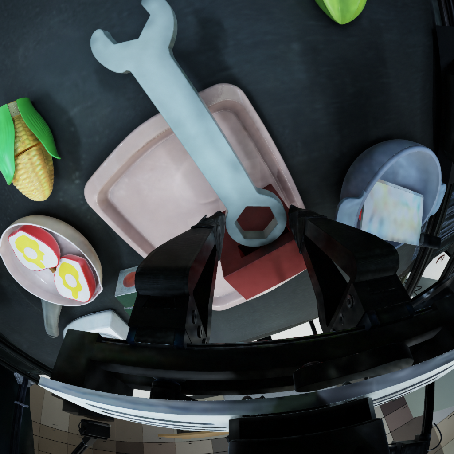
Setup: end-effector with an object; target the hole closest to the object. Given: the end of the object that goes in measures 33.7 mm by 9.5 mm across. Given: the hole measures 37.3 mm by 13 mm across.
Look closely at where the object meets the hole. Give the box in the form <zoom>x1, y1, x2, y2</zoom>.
<zoom>70, 40, 340, 310</zoom>
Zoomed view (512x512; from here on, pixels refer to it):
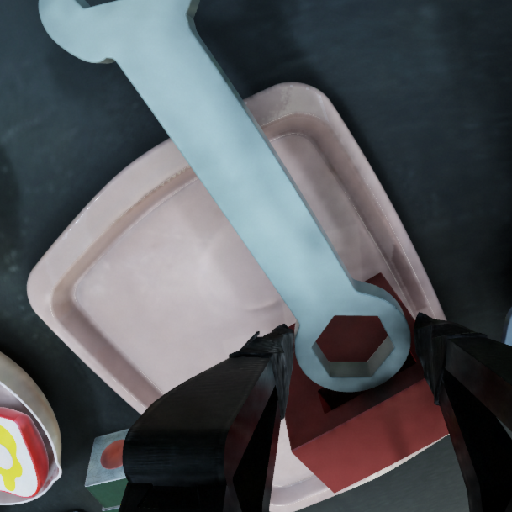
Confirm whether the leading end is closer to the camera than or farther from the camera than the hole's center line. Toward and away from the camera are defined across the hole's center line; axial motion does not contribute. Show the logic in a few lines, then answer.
Leading end at [375, 378], hole at [365, 377]
Gap along the axis ≈ 0.7 mm
Pushed straight in, it lands at [376, 379]
Its miss has a component of 7.9 px closer to the camera
Scale that way ≈ 1.92 px/mm
Offset = 7.9 / 1.92 = 4.1 mm
So: Closer
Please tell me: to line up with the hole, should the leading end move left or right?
Left
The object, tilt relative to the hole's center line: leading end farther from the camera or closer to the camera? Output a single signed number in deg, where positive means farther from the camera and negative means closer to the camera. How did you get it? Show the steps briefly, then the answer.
If it were straight, the object would be seen about 47° from end-on
It's seen about 53° from end-on
Its tail end leans 53 - 47 = 6° farther from the camera, so its leading end points closer to the camera
So: -6
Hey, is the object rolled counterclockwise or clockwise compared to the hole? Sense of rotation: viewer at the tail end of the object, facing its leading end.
Clockwise
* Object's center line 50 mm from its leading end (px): [304, 262]
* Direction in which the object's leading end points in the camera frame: [0.51, 0.71, 0.49]
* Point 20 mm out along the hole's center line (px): [340, 340]
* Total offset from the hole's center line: 5.0 mm
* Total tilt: 6 degrees
